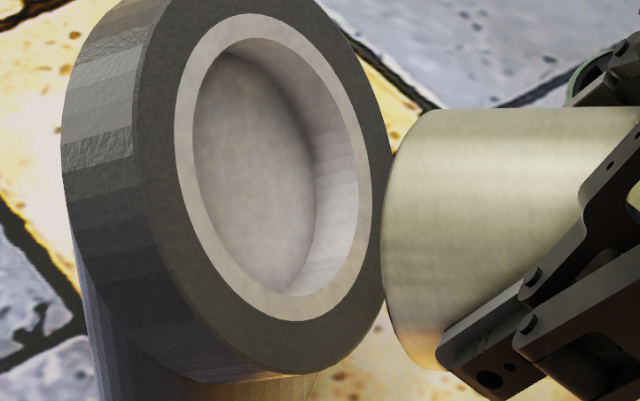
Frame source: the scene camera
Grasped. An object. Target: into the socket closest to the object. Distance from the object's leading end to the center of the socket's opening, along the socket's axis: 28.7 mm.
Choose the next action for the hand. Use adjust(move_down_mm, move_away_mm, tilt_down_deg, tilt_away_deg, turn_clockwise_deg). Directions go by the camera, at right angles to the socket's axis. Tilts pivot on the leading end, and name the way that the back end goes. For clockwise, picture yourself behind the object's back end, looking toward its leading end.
adjust(-27.7, -21.5, -12, -7, 0)
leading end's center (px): (434, 239)
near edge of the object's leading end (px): (377, 259)
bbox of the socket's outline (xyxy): [192, 37, 358, 295]
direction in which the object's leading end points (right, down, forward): [-0.88, -0.01, 0.48]
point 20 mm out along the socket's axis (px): (341, 151)
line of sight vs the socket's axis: 52.9°
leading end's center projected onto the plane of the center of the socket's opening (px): (347, 255)
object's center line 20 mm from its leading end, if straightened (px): (499, 227)
